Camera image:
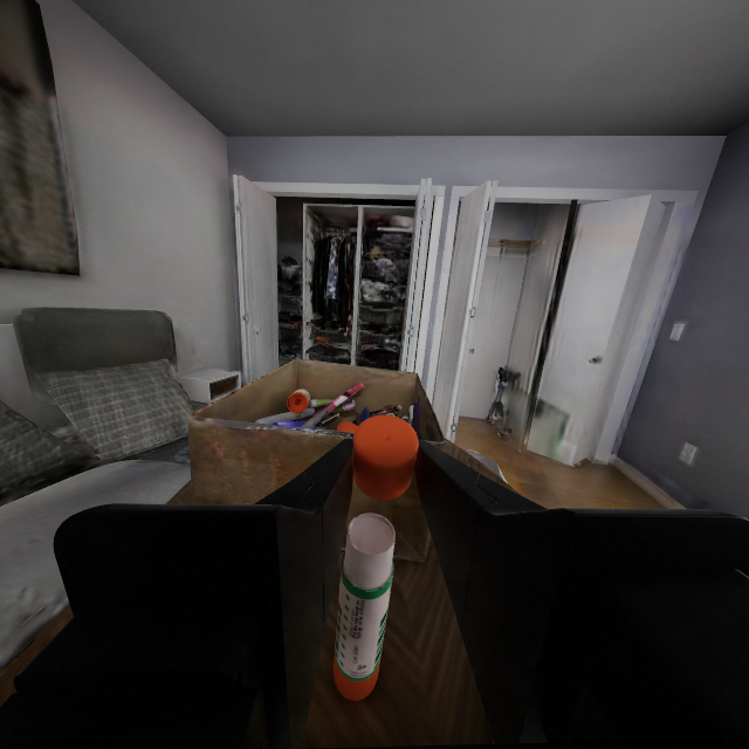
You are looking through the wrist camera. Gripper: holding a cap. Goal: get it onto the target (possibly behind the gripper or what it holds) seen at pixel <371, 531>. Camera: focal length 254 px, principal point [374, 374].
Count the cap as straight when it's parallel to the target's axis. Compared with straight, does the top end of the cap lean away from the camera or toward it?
toward

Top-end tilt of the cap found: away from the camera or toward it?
The top end is tilted 22° toward the camera.

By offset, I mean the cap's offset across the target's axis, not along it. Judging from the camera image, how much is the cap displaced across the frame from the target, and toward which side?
1.8 mm toward the right

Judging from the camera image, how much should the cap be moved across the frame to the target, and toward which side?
1.8 mm toward the left

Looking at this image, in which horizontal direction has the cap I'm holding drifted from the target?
To the right.
